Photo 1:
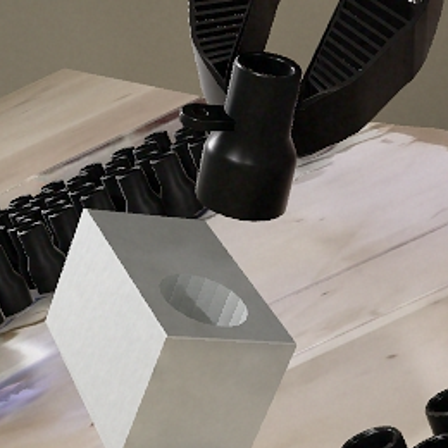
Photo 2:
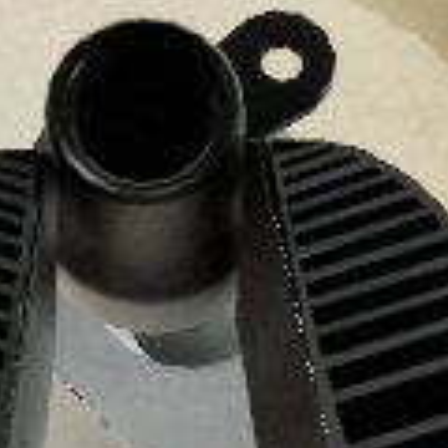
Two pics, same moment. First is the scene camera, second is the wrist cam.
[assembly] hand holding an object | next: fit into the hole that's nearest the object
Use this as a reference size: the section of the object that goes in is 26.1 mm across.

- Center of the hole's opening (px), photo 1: [203, 299]
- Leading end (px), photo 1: [241, 199]
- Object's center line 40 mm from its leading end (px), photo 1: [268, 68]
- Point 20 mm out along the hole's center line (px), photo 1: [226, 242]
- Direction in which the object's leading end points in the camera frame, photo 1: [-0.14, 0.84, 0.53]
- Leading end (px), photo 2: [153, 217]
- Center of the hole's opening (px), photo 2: [191, 260]
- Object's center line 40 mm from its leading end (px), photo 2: [143, 111]
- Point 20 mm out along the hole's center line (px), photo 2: [166, 236]
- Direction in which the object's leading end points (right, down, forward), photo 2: [-0.01, 0.34, 0.94]
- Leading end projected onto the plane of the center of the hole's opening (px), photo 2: [197, 261]
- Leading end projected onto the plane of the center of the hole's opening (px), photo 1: [201, 298]
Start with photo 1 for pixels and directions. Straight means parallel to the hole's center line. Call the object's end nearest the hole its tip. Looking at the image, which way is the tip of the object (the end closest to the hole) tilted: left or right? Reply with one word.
right
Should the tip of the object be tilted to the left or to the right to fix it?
The tip should be tilted to the left.
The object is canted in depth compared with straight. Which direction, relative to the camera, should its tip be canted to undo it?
Toward the camera
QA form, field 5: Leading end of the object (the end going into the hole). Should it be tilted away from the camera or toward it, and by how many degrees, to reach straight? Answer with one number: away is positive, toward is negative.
-3°
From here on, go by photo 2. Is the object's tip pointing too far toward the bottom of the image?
Yes
